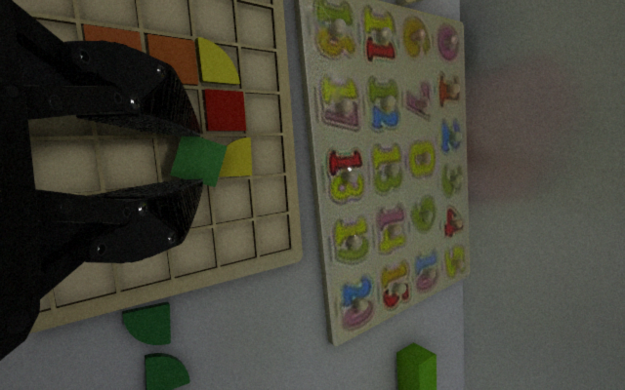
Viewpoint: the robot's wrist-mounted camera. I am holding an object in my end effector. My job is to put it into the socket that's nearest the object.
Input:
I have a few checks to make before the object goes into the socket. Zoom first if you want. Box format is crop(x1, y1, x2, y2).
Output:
crop(140, 100, 260, 220)
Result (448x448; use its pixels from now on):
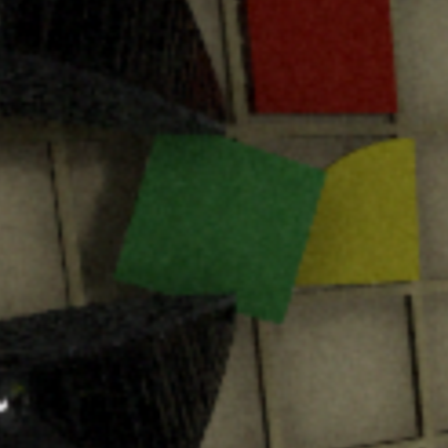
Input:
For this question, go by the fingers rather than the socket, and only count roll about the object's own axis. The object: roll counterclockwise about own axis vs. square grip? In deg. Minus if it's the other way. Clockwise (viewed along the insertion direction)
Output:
-18.5
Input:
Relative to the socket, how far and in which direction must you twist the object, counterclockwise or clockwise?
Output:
Twist it 21.4° counterclockwise.
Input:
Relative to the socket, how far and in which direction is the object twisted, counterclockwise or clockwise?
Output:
It's twisted 21.4° clockwise.
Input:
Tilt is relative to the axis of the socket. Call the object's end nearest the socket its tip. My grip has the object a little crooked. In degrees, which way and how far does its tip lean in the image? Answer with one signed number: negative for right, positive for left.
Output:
-8.8°
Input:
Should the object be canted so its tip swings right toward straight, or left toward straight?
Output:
Left
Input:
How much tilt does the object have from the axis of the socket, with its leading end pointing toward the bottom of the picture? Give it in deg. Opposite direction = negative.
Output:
-0.7
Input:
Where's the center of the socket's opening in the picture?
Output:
(164,223)
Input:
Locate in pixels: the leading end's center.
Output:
(220,223)
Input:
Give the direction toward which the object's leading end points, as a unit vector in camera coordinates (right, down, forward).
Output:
[-0.44, -0.09, 0.89]
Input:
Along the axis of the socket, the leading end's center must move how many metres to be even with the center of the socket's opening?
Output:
Unclear when looking along the axis: roughly 0.001 to 0.024 m. A side view would help.
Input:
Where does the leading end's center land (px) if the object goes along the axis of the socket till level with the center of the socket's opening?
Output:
(198,225)
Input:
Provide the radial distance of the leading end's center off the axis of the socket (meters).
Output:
0.006 m
